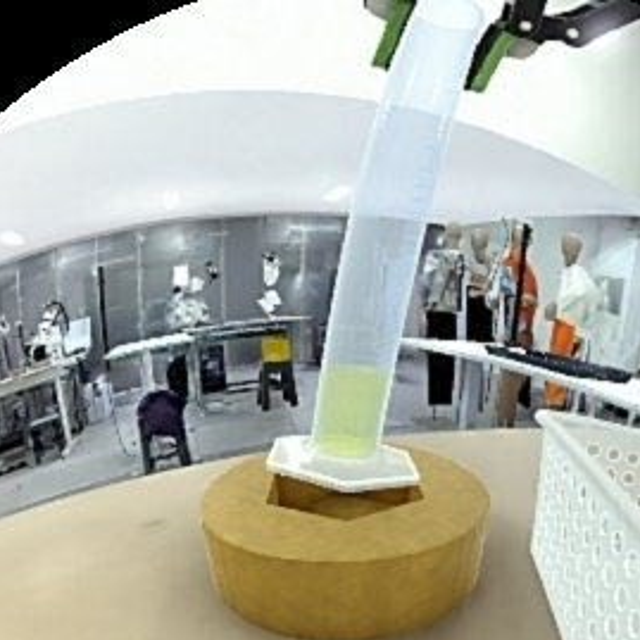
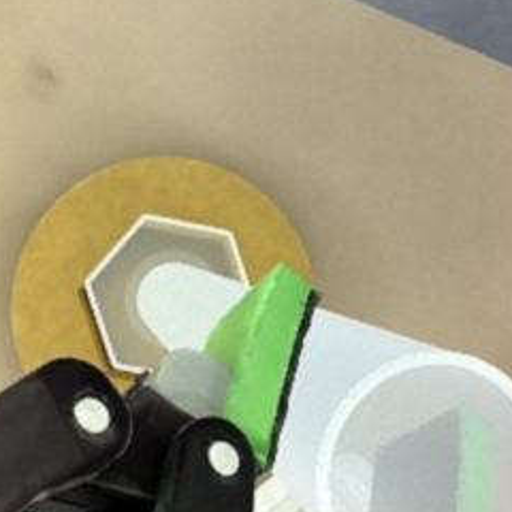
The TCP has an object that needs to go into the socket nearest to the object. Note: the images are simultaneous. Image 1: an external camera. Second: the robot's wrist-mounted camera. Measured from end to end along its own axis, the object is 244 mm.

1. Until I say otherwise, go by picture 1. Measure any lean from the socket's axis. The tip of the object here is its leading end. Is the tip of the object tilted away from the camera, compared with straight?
No
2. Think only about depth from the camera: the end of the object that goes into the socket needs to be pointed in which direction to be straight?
Away from the camera
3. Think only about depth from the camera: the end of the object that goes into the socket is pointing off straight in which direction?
Toward the camera
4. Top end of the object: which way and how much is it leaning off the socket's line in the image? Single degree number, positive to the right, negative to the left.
8°
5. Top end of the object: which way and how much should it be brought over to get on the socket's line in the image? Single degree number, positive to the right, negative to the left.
-8°
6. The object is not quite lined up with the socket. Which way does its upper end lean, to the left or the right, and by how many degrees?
To the right, 8°
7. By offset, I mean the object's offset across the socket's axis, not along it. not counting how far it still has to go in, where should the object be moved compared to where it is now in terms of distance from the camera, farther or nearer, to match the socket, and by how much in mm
nearer, 5.4 mm
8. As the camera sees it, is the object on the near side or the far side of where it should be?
the far side
